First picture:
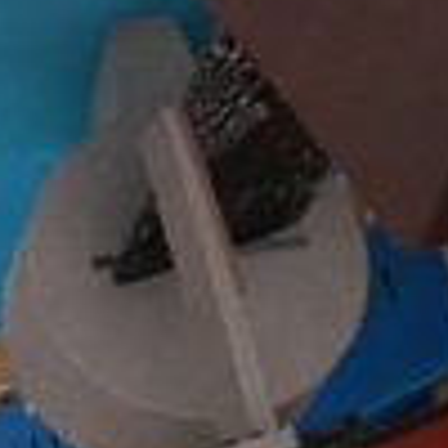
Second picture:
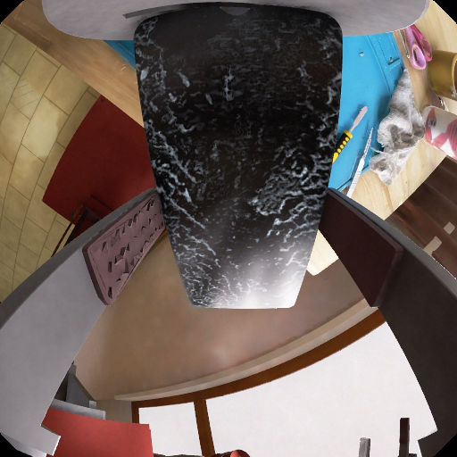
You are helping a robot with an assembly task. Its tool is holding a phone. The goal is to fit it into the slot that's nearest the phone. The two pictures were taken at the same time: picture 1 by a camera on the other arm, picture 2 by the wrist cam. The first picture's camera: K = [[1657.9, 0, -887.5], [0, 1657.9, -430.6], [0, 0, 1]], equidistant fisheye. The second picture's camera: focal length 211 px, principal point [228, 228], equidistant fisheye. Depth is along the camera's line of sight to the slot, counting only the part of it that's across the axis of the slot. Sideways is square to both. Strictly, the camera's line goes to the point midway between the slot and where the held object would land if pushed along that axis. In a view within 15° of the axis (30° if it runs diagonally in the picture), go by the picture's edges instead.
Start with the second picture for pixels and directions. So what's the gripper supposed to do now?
Twist the phone 12.8° clockwise, as seen from its tail end. Shift the phone 2.0 mm farther from the camera. Then push it straight in.
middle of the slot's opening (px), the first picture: [201, 252]
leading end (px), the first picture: [205, 255]
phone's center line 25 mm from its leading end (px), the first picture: [227, 211]
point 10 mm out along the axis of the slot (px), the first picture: [210, 235]
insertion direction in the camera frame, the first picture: [0.20, 0.83, 0.52]
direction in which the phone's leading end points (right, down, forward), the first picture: [0.21, 0.82, 0.54]
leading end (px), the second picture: [236, 5]
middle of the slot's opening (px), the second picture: [237, 4]
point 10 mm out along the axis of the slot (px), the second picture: [238, 28]
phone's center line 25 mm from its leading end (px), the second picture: [239, 69]
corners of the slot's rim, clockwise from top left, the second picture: [122, 14], [335, 20], [328, 22], [126, 18]
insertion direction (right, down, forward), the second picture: [-0.04, -0.78, -0.62]
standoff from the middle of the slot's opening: 1.1 mm
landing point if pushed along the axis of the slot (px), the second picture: [236, 2]
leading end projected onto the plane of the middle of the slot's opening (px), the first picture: [204, 257]

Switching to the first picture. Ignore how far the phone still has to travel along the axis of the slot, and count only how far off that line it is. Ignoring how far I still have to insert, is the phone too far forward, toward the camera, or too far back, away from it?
It's too far forward.
